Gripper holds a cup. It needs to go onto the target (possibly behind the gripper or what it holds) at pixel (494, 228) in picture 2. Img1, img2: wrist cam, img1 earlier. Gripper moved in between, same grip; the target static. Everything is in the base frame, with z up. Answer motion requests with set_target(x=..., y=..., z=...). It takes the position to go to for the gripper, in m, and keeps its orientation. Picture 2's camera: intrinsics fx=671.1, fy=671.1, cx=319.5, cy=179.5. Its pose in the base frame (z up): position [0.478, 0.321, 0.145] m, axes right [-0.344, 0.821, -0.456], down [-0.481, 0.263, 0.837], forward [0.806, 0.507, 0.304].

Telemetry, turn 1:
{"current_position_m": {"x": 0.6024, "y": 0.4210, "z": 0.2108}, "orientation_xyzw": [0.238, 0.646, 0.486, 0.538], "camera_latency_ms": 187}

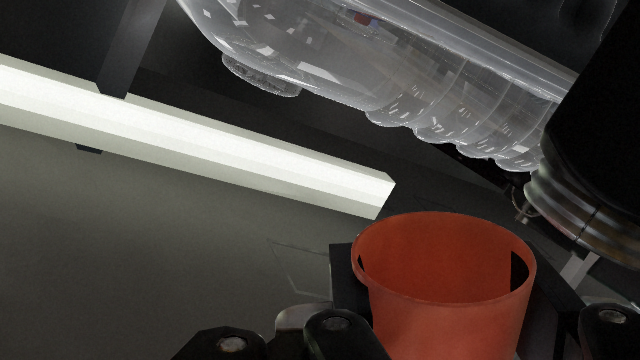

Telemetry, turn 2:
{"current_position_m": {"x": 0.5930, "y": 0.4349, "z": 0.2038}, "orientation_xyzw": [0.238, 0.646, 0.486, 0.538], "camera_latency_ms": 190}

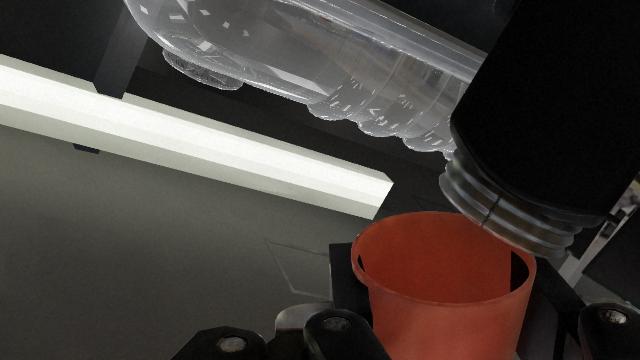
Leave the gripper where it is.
set_target(x=0.5930, y=0.4349, z=0.2038)

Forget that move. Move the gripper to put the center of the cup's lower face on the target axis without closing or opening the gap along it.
set_target(x=0.5899, y=0.4413, z=0.2038)

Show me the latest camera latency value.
190 ms

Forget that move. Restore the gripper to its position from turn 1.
set_target(x=0.6024, y=0.4210, z=0.2108)
